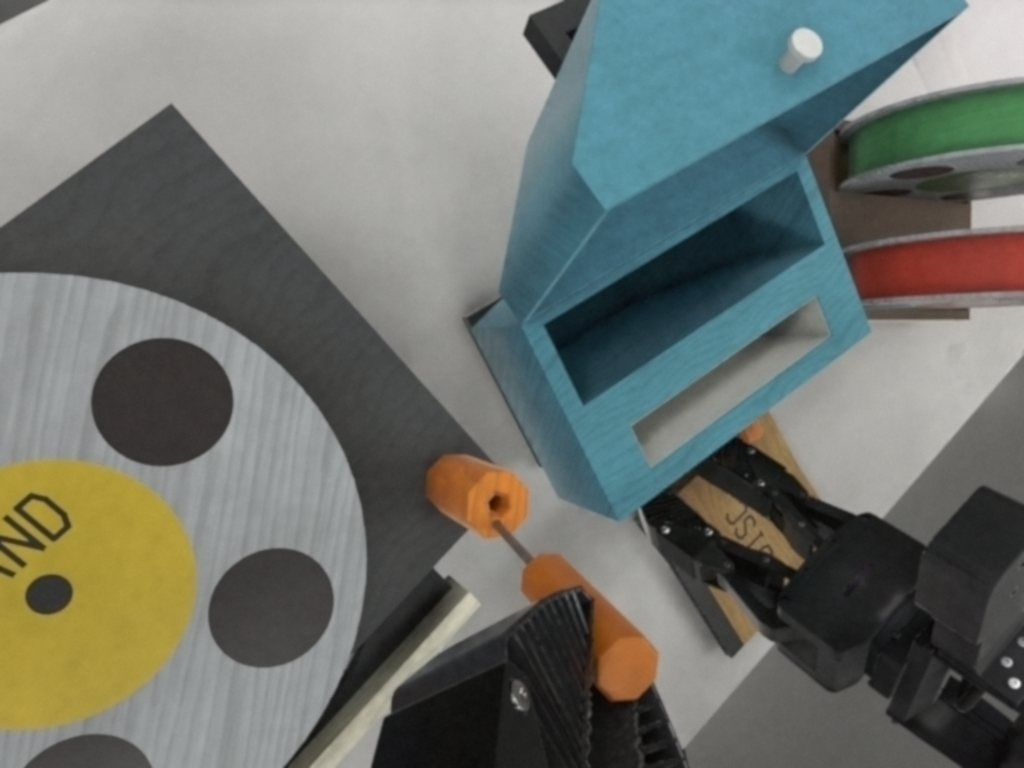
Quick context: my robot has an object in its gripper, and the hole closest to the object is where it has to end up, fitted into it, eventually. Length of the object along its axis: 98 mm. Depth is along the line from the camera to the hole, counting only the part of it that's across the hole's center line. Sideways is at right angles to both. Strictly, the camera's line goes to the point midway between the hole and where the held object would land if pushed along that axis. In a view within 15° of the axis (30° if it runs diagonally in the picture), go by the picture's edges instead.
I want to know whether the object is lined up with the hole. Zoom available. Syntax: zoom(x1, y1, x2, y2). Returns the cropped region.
zoom(450, 480, 560, 590)
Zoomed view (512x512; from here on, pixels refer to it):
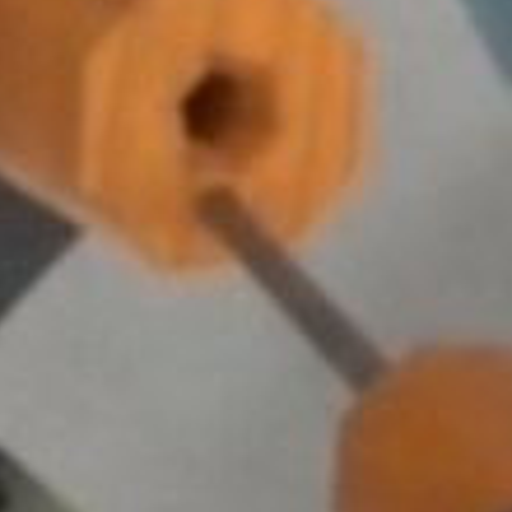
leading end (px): (212, 200)
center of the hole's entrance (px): (227, 116)
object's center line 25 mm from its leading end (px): (320, 320)
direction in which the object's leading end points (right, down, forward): [-0.30, -0.13, 0.95]
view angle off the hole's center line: 26°
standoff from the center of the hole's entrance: 1 mm
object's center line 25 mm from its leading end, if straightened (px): (363, 284)
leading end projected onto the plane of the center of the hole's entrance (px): (205, 197)
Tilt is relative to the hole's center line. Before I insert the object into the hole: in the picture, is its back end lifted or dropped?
Dropped
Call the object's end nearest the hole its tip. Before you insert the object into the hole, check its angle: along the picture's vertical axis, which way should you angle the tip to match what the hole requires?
Down
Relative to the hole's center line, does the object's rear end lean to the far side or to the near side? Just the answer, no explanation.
near side
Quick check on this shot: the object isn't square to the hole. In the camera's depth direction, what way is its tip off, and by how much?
Away from the camera, 3°
